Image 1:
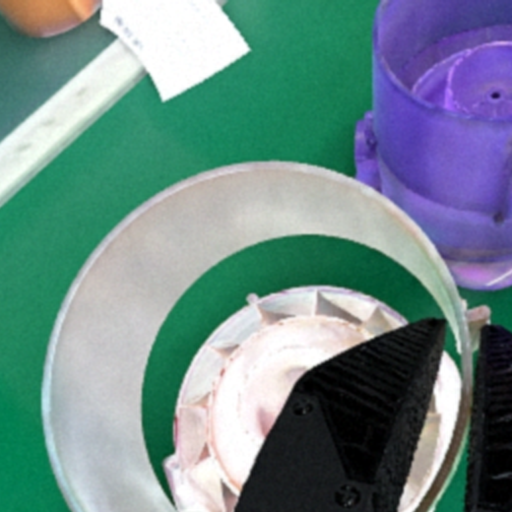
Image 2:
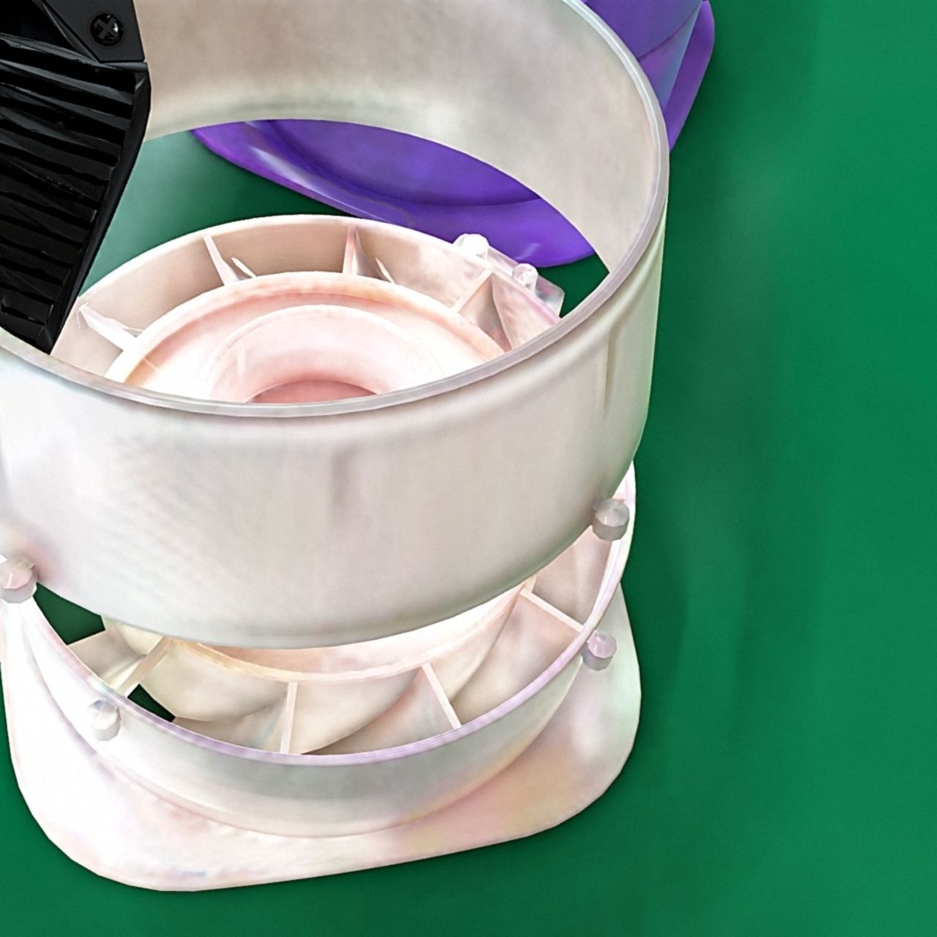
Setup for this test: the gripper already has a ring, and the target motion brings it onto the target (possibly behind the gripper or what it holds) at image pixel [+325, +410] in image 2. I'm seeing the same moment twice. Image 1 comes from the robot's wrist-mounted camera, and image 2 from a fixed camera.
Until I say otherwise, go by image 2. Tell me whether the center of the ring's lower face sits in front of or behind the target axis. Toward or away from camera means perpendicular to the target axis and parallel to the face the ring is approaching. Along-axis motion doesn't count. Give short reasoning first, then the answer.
Image 2: leading end at (291, 343), target at (325, 410)
Image 1: leading end at (293, 391), target at (293, 399)
Let g be the gap along the axis, d the offset away from image 2's camera, and s the offset to the right in image 2
s ≈ -6.7 mm
In image 2 it looks 11.2 mm out along the axis: 0.55 g + 0.84 d + 0.02 s = 11.2
In image 1 it looks -2.2 mm across the axis (down is positive): 0.97 d + 0.23 s = -2.2
Solving: g = 21.6 mm, d = -0.7 mm
So: in front
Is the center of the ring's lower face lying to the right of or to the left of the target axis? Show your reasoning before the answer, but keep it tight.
Leading end at (291, 343), target at (325, 410)
Gap along the axis ≈ 21.8 mm
Pushed straight on, it lands at (289, 411)
Its miss has a component of 36.0 px to the left
Scale that way ≈ 5.35 px/mm
Offset = 36.0 / 5.35 = 6.7 mm
So: left
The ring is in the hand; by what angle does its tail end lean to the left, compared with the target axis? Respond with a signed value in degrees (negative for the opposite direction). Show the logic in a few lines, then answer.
Leading end at (291, 343)
30 mm back along its center line: (287, 216)
If it were straight, that would be at (296, 234)
The difference has a component of 9.3 px to the left
At about 6.29 px/mm, that's 9.3 / 6.29 = 1.5 mm
Its tail end leans asin(1.5 / 30) = 3° that way, so its leading end points to the right
So: 3
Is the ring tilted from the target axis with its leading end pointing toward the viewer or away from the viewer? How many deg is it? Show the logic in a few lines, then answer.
If it were straight, the ring would be seen about 35° from end-on
It's seen about 43° from end-on
Its tail end leans 43 - 35 = 8° away from the viewer, so its leading end points toward the viewer
So: toward, 8°
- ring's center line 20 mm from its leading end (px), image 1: (275, 383)
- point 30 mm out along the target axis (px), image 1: (270, 378)
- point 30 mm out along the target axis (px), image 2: (332, 315)
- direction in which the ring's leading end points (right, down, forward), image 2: [-0.07, 0.62, 0.78]
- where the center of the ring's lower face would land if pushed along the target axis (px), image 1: (307, 405)
